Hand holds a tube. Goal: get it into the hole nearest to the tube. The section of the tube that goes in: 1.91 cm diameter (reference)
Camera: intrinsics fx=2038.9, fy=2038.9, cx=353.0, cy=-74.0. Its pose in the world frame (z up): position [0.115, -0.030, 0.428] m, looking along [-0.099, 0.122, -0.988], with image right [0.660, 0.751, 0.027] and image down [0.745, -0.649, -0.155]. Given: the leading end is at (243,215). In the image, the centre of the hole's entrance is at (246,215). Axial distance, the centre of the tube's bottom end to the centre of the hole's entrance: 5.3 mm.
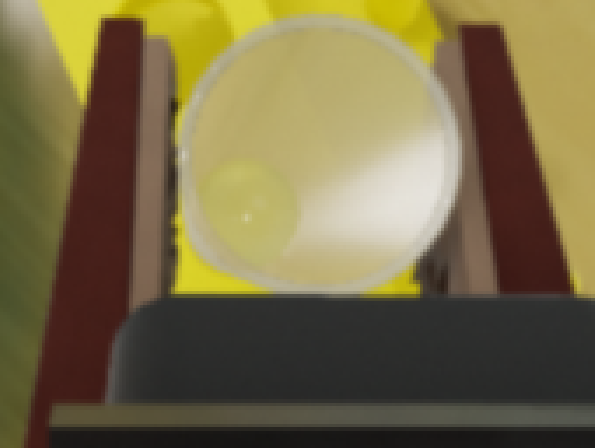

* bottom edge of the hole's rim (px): (246,281)
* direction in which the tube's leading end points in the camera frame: [-0.08, 0.16, 0.98]
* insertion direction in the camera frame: [-0.03, 0.16, 0.99]
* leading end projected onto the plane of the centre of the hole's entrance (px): (244,215)
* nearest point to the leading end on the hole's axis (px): (245,215)

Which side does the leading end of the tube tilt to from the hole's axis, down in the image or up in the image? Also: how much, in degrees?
0°

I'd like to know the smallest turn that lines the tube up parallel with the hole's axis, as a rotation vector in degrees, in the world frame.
[2, -2, 0]

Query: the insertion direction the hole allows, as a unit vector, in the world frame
[0.00, 0.00, -1.00]

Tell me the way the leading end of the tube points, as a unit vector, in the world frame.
[-0.03, -0.04, -1.00]

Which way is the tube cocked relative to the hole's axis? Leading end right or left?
left

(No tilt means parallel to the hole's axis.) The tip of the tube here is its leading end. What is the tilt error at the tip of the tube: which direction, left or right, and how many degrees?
Left, 3°
